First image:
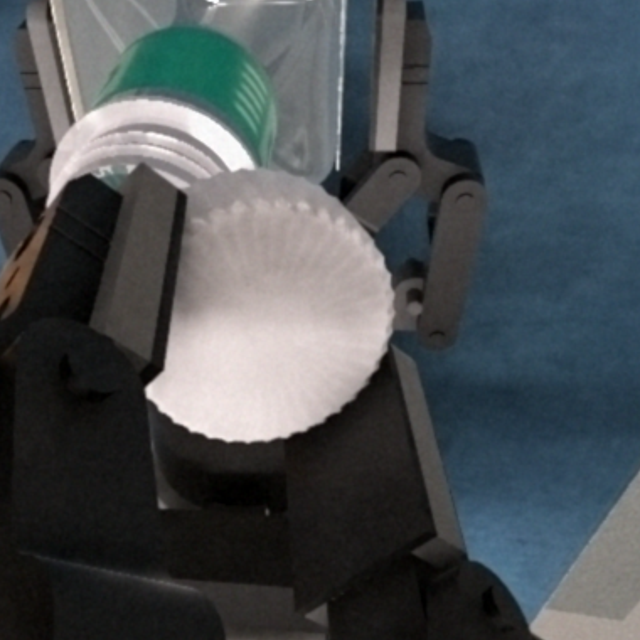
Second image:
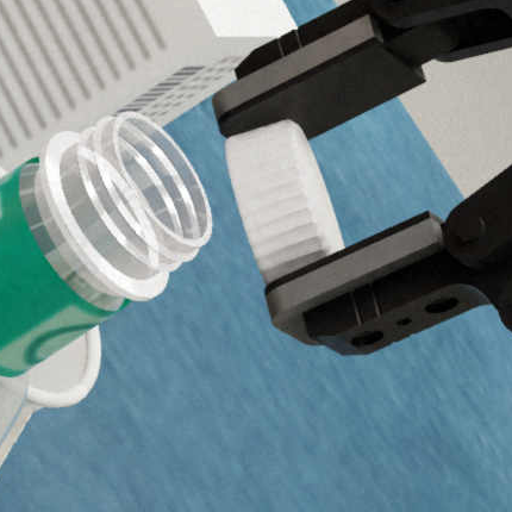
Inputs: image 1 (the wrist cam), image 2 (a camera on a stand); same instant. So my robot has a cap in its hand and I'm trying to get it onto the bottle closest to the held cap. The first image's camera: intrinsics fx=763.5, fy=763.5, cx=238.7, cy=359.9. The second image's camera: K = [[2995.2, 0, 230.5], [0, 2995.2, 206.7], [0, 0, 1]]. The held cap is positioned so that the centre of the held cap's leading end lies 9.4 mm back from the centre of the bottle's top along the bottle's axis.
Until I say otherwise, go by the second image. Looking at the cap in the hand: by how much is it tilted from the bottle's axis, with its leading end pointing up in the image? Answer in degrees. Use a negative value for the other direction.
14

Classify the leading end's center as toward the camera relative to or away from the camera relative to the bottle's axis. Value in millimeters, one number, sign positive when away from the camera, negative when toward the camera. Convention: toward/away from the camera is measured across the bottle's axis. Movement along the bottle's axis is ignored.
4

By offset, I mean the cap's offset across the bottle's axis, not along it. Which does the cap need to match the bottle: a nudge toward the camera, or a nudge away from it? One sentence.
It needs a nudge toward the camera.

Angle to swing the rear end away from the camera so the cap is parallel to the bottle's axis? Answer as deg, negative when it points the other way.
-16

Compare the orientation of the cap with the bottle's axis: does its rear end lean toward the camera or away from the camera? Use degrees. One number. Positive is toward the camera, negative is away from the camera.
-16

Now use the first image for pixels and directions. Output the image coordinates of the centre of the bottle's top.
(139, 251)

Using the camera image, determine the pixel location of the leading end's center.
(246, 290)

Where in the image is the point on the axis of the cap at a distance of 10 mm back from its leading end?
(259, 320)

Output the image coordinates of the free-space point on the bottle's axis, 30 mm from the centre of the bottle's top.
(89, 381)

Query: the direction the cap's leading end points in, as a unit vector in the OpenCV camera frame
[-0.16, -0.48, 0.86]

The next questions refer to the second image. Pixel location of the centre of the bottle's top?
(163, 178)

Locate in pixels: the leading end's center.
(256, 228)

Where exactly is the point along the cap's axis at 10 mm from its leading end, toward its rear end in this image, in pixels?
(304, 212)

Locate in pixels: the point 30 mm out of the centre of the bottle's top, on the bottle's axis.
(284, 100)

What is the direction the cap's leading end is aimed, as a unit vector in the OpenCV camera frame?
[-0.94, 0.31, 0.12]

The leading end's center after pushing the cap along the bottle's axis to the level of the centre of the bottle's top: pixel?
(218, 251)

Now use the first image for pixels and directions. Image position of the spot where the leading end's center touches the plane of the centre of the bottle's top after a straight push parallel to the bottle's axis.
(253, 254)
